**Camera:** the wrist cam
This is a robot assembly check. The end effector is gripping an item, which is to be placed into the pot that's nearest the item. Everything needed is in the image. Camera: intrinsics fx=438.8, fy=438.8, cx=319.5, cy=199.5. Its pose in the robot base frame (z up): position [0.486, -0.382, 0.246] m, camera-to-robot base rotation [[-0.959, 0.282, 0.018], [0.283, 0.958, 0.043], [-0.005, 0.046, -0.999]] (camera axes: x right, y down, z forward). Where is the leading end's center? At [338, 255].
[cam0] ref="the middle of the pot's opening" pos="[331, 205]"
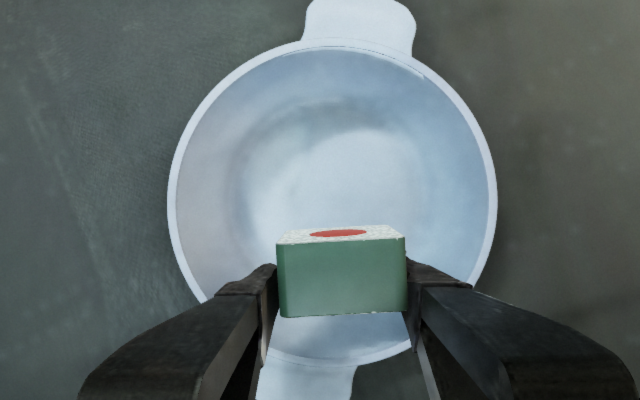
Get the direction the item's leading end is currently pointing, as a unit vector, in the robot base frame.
[0.00, 0.01, -1.00]

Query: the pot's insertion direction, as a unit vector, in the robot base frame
[0.00, 0.00, -1.00]

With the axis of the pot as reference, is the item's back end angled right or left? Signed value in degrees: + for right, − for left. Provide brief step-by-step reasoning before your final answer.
Leading end at [338, 255]
30 mm back along its center line: [341, 272]
If it were straight, that would be at [341, 273]
The difference has a component of 0.6 px left
At about 3.38 px/mm, that's 0.6 / 3.38 = 0.2 mm
Its back end leans asin(0.2 / 30) = 0° that way
=> 0

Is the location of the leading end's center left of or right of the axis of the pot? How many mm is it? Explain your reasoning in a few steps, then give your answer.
Leading end at [338, 255], pot at [331, 205]
Gap along the axis ≈ 1.3 mm
Pushed straight in, it lands at [338, 255]
Its miss has a component of 6.8 px right
Scale that way ≈ 2.73 px/mm
Offset = 6.8 / 2.73 = 2.5 mm
=> 2.5 mm right

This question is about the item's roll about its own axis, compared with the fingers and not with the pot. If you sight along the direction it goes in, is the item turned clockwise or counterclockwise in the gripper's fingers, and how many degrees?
Counterclockwise, 2 degrees

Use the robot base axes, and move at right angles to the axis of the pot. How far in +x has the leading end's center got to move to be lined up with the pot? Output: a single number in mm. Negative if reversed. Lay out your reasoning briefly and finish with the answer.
Move right ≈ -2.5 mm, along [-0.96, 0.28, 0.00]
Move down in the image ≈ -18.5 mm, along [0.28, 0.96, 0.00]
x: -2.5 × -0.96 + -18.5 × 0.28 = -2.8 mm
=> -2.8

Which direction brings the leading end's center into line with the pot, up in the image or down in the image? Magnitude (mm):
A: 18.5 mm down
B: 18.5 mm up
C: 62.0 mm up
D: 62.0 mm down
B

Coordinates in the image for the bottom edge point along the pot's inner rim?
[331, 359]

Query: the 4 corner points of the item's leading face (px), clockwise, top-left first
[287, 229], [386, 224], [389, 281], [290, 287]
